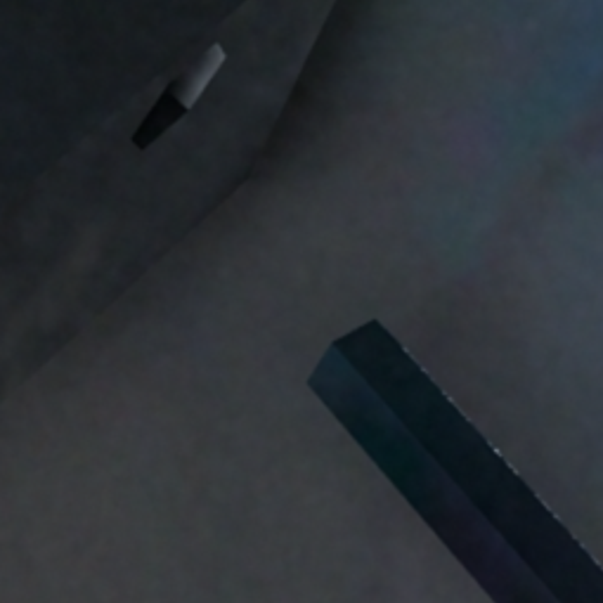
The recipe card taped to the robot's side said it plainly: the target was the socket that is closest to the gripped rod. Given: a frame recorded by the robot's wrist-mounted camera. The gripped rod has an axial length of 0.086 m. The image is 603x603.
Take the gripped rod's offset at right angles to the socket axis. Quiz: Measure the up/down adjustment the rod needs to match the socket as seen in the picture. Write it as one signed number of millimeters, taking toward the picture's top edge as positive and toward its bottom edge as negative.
+6 mm
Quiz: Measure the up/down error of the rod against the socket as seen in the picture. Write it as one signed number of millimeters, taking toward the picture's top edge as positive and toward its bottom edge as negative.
-6 mm
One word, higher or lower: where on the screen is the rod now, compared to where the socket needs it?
lower
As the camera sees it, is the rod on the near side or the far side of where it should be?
the far side
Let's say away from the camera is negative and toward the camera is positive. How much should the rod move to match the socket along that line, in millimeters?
+3 mm
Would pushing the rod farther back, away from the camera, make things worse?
Yes
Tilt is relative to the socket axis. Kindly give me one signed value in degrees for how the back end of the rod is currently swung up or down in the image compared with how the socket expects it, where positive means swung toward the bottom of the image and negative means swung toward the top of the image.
+6°
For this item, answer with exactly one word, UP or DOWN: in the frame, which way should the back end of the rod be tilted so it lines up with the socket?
UP
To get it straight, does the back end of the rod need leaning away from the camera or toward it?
Away from the camera
